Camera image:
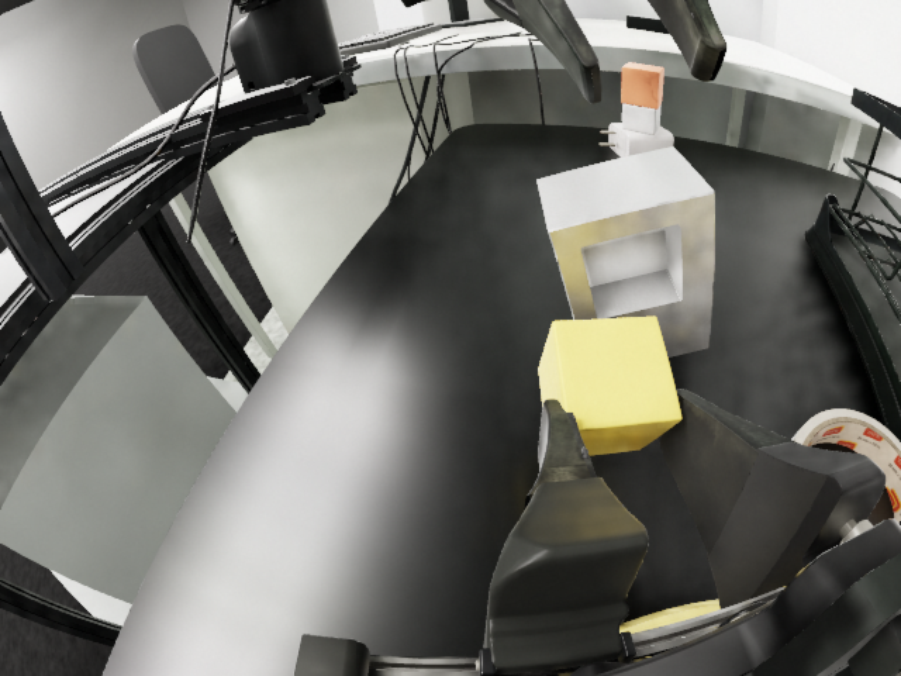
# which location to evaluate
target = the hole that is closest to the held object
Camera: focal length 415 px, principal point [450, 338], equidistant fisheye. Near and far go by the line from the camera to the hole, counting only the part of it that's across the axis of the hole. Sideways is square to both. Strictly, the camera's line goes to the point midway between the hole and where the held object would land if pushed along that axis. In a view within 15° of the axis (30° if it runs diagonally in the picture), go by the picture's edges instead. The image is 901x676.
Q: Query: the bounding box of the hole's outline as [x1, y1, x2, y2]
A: [580, 223, 683, 320]

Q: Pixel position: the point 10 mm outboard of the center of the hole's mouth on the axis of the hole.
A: [643, 292]

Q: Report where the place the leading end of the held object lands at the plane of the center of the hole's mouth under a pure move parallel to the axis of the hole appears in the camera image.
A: [582, 293]

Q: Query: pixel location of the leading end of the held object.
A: [593, 343]

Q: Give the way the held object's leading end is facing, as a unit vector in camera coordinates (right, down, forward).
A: [-0.03, -0.88, 0.48]

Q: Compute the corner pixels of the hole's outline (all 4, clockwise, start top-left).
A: [580, 247], [680, 223], [683, 300], [596, 320]

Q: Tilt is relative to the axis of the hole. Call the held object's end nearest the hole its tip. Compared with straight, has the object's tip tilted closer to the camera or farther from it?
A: Closer to the camera.

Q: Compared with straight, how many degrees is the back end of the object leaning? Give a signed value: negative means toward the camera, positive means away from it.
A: +15°

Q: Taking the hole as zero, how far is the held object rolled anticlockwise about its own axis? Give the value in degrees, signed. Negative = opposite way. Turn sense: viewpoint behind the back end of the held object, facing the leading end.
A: -20

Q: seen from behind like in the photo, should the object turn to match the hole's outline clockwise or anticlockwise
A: anticlockwise

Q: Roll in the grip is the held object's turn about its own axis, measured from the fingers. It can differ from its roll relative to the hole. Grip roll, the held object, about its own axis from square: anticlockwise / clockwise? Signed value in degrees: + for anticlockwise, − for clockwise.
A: +1

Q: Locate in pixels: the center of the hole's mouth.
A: [636, 275]

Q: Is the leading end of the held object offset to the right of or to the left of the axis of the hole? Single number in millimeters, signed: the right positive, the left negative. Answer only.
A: -22

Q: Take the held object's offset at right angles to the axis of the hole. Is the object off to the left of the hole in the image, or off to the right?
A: It's off to the left.

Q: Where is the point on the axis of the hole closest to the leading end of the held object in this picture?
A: [655, 324]
